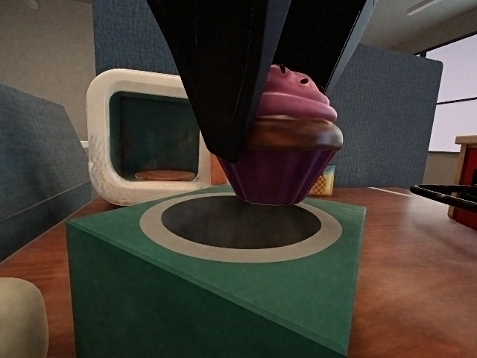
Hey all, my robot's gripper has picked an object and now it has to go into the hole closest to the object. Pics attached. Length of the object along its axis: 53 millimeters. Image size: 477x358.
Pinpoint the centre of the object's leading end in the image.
x=269, y=199
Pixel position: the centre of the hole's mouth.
x=241, y=213
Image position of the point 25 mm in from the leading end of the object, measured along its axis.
x=272, y=138
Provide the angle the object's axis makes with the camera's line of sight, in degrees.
79
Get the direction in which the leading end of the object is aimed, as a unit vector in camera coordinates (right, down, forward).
[-0.03, 0.99, 0.11]
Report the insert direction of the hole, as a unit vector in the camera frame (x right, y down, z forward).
[-0.04, 0.99, 0.16]
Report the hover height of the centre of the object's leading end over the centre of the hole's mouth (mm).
3.7
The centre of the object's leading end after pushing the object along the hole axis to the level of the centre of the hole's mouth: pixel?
x=269, y=207
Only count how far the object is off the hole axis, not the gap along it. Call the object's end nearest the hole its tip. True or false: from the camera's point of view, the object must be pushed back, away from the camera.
False
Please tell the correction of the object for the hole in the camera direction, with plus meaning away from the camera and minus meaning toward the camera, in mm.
-10.5 mm
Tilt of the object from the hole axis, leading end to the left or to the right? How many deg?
1° right
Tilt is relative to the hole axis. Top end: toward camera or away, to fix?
toward
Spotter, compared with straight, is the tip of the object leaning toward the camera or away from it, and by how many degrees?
Toward the camera, 3°
